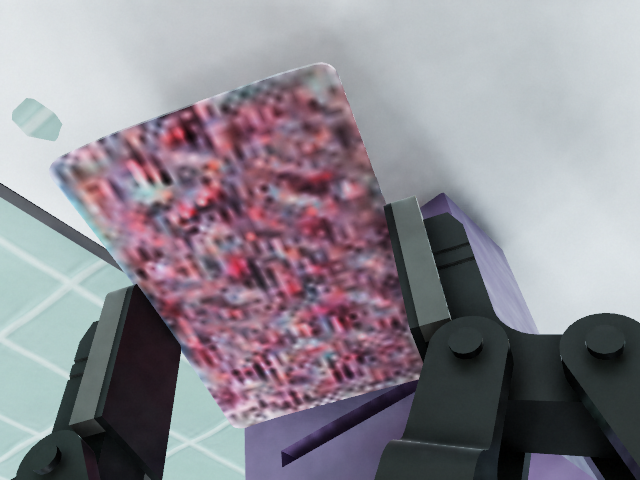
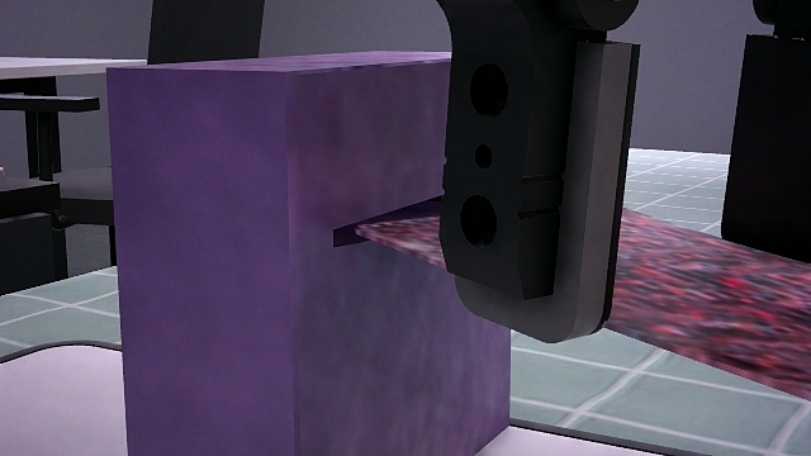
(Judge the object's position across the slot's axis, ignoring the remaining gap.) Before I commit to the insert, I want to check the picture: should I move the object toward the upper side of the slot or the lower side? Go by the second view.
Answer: Move it toward the lower side in the picture.

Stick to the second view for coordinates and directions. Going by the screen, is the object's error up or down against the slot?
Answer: The error is up on the screen.

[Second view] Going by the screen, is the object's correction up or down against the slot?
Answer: The correction is down on the screen.

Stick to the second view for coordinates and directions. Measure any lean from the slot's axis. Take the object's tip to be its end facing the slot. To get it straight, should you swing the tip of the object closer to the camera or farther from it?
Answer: closer

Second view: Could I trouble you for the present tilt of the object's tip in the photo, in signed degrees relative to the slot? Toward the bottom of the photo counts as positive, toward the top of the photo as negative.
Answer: -10°

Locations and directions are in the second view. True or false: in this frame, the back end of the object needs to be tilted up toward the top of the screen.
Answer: True

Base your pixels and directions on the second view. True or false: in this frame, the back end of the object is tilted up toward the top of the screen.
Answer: False

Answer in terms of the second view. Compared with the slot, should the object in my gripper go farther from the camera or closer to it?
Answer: It should go farther from the camera.
